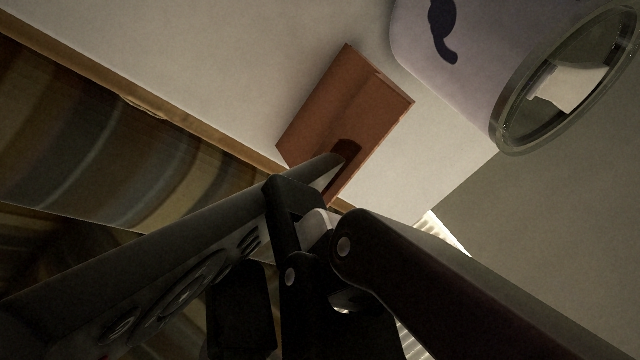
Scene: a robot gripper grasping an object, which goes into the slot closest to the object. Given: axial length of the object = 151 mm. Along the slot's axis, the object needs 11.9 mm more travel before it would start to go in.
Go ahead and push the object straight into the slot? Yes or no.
No. Shift the object 4.0 mm right and 4.7 mm up in the image. Then push it straight in.
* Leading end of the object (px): [316, 177]
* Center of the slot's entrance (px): [330, 165]
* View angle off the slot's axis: 21°
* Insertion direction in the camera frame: [0.33, -0.23, 0.92]
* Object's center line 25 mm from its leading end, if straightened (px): [298, 189]
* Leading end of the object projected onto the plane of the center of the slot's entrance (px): [323, 173]
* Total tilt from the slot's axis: 1°
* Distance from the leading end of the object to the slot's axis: 6.2 mm
